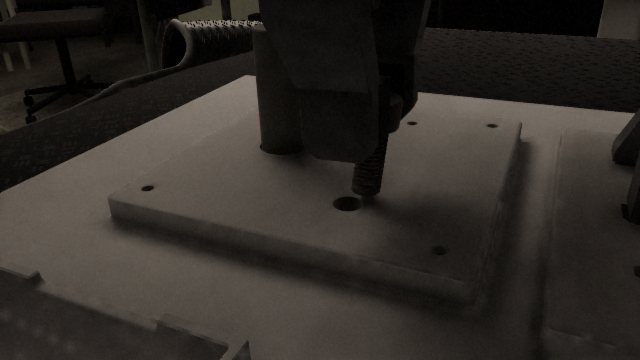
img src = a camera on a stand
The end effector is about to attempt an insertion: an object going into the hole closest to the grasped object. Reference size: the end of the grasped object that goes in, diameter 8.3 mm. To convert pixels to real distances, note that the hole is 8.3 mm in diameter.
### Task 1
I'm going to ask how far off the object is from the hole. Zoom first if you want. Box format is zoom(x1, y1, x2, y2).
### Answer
zoom(320, 150, 420, 250)
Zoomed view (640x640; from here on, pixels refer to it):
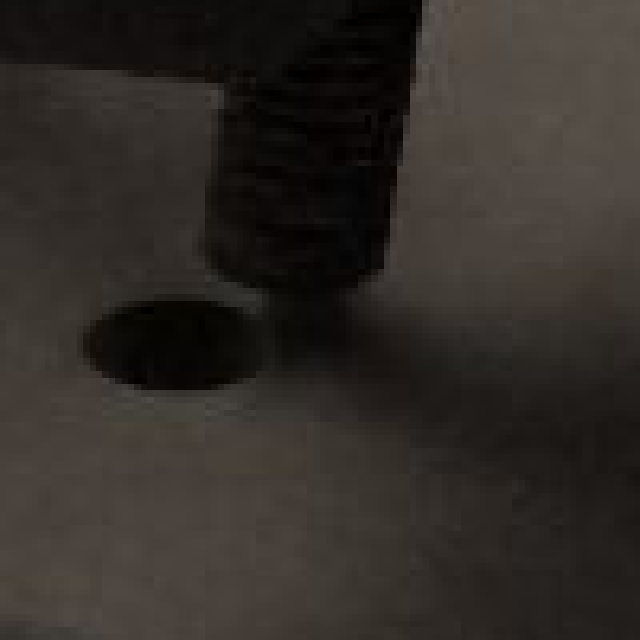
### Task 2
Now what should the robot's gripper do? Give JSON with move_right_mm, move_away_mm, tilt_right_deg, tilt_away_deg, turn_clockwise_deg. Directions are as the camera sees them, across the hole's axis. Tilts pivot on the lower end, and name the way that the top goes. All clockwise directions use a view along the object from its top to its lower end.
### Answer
{"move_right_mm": -5.0, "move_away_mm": -2.8, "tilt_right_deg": -6, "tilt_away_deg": 2, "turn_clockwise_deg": 0}
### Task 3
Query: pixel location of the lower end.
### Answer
(292, 254)
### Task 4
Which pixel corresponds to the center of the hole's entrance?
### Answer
(179, 342)
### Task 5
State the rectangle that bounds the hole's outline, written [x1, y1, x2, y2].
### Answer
[86, 297, 273, 389]
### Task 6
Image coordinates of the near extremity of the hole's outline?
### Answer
(177, 390)
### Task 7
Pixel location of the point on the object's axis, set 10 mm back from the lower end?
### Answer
(320, 55)
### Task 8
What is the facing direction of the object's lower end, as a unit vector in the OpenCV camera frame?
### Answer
[-0.08, 0.87, 0.49]
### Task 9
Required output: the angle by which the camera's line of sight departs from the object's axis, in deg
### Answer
60°
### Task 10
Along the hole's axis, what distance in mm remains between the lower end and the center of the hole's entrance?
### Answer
3.0 mm
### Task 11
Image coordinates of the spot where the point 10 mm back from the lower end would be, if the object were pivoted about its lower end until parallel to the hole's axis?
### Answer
(294, 50)
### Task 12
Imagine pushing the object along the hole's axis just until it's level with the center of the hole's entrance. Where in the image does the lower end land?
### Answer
(291, 312)
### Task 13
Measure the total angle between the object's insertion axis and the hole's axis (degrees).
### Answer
7°
